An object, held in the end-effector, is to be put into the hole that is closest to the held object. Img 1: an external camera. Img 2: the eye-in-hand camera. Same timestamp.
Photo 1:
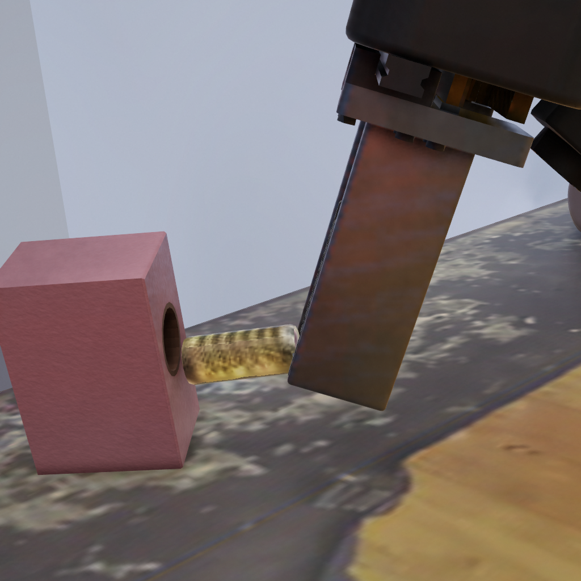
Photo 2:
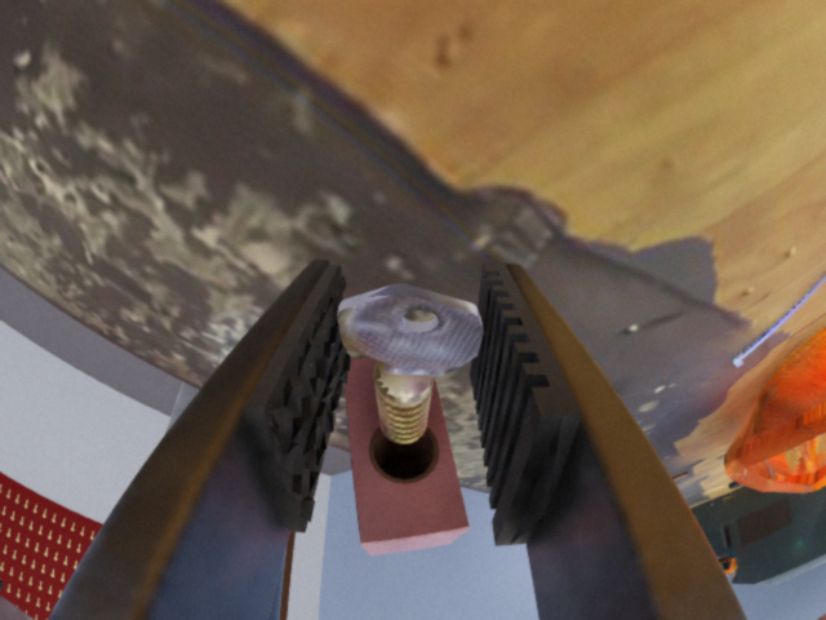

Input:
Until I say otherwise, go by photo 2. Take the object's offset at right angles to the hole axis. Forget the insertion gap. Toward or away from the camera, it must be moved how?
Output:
Toward the camera
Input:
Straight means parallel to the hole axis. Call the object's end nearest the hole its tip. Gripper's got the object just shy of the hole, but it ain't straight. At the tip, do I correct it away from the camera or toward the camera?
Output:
Toward
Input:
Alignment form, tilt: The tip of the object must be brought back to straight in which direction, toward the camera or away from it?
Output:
The tip must be brought back 3° toward the camera.
